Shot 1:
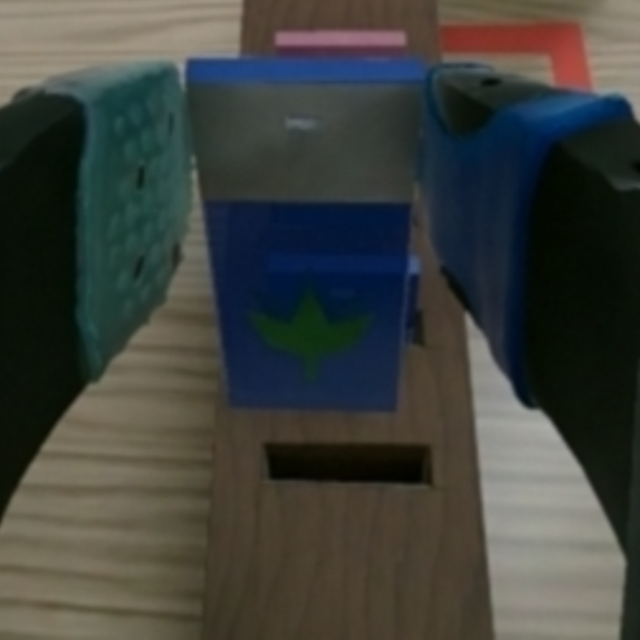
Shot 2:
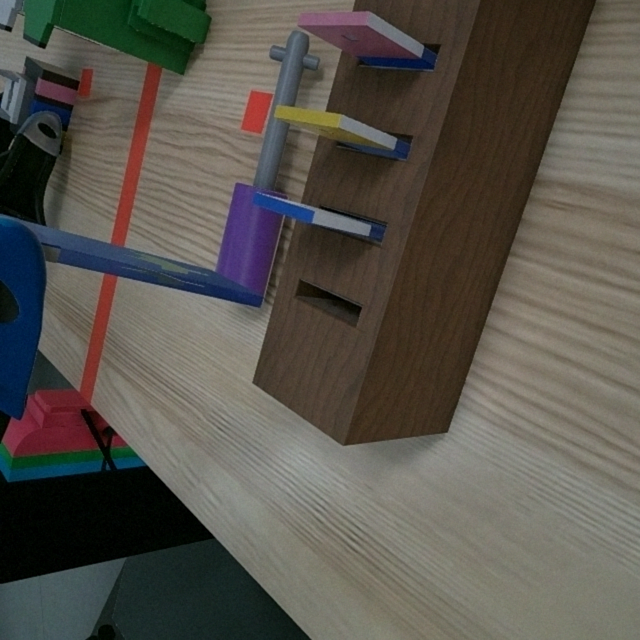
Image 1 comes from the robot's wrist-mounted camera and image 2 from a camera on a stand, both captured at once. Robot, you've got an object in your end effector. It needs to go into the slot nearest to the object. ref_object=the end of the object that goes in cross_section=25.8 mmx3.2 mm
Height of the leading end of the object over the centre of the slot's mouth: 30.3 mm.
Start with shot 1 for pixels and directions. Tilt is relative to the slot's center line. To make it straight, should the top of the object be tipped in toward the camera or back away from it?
It should be tipped 5.9 degrees in toward the camera.

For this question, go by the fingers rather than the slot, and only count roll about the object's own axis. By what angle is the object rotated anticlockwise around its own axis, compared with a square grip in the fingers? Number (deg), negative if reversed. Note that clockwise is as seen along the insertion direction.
-0.9

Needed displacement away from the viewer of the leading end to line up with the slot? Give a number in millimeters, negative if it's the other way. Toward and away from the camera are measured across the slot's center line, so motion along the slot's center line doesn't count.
0.3
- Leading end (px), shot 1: (312, 400)
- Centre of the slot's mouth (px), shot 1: (344, 464)
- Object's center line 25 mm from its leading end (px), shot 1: (310, 314)
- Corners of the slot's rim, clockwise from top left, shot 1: (262, 442), (428, 446), (430, 487), (260, 482)
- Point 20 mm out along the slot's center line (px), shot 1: (344, 422)
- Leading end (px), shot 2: (234, 288)
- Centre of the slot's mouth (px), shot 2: (325, 300)
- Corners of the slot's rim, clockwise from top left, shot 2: (298, 277), (361, 305), (355, 326), (292, 296)
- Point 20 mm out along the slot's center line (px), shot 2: (275, 295)
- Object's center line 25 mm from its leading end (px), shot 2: (155, 268)
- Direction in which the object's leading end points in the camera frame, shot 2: [0.67, 0.15, 0.72]
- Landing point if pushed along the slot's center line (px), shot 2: (314, 297)
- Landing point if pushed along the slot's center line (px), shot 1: (316, 466)

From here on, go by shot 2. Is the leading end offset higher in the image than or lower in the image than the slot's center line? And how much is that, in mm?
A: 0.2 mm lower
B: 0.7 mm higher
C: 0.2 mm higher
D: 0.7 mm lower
B
